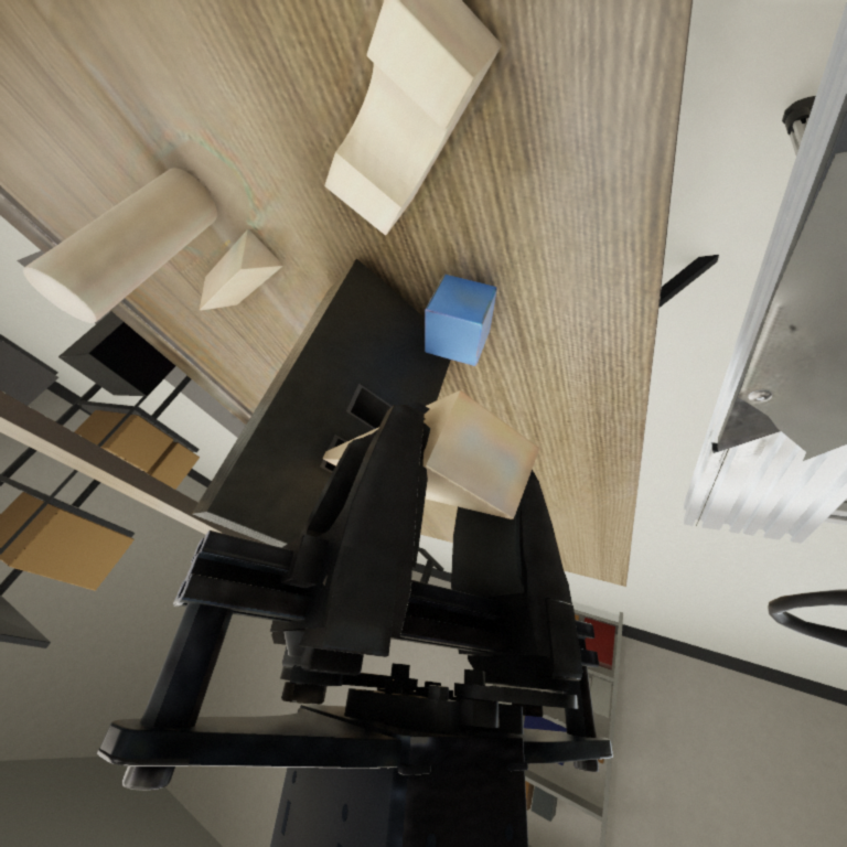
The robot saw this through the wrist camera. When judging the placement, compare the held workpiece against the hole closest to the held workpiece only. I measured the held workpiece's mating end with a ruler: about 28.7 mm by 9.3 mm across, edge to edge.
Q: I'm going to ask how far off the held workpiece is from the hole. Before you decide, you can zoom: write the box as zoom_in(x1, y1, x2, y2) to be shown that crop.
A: zoom_in(230, 220, 610, 600)
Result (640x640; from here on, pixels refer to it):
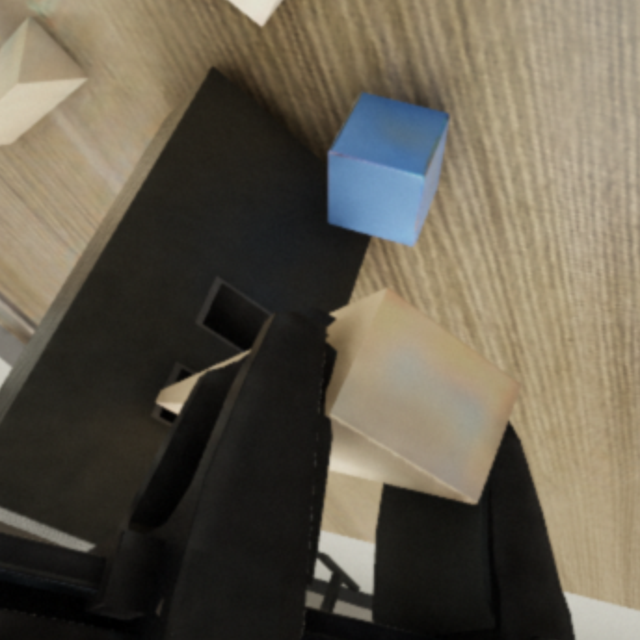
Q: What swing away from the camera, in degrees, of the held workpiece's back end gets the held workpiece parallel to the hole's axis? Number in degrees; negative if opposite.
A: 8
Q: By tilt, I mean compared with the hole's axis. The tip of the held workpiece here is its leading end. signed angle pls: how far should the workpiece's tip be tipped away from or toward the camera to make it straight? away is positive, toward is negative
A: -8°
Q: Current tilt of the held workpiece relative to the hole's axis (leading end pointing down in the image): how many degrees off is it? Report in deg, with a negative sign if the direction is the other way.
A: -3
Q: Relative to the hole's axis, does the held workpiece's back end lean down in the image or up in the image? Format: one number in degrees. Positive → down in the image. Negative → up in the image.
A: 3
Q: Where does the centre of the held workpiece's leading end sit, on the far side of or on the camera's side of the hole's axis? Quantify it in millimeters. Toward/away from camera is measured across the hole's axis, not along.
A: Camera's side, 7.8 mm
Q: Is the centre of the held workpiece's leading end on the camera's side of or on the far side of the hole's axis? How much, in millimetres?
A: Camera's side, 7.8 mm
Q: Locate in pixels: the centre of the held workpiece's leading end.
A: (205, 421)
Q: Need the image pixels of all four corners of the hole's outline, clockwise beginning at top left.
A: (181, 367), (278, 424), (261, 471), (158, 416)
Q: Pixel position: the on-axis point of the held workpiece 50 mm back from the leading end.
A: (296, 414)
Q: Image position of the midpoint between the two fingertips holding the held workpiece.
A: (370, 385)
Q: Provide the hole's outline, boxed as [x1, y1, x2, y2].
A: [158, 367, 278, 471]
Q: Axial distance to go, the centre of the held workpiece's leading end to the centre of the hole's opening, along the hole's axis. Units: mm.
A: 4.9 mm
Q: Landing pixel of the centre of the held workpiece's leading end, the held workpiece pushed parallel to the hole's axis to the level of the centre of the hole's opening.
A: (196, 423)
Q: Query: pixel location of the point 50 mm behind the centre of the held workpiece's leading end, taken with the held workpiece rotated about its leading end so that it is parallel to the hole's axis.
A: (321, 394)
